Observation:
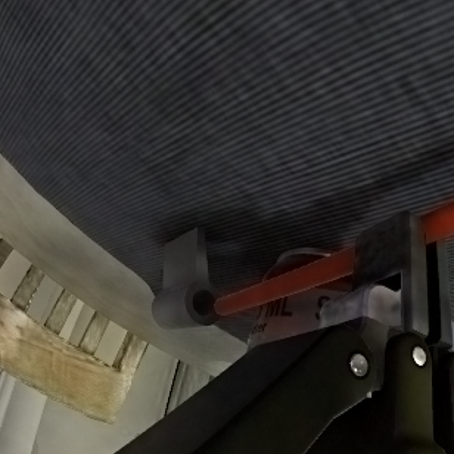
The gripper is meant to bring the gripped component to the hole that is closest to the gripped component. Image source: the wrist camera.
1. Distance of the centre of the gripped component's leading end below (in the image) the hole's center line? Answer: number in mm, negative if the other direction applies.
3.9
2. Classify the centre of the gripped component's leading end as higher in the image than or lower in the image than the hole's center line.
Lower
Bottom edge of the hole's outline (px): [208, 316]
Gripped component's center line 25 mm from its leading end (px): [247, 298]
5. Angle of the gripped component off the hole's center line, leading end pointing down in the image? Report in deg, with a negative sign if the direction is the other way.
3
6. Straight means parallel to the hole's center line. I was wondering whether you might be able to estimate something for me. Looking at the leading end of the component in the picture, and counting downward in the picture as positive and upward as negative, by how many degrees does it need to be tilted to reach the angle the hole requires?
-3°
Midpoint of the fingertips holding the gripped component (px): [399, 235]
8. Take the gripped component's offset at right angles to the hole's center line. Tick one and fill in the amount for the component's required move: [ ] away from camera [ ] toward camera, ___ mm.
Toward camera, 2.3 mm
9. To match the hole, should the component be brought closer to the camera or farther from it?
Closer
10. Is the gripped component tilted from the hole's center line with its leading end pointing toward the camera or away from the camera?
Away
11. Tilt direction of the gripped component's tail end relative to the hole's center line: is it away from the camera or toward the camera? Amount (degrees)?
3 degrees toward
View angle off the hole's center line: 31 degrees
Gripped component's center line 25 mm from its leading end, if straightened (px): [250, 300]
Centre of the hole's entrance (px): [204, 303]
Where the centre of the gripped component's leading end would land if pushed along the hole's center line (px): [210, 309]
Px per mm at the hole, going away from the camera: 1.6
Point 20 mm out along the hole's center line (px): [224, 298]
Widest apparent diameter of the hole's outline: 28 px
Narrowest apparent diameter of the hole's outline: 23 px
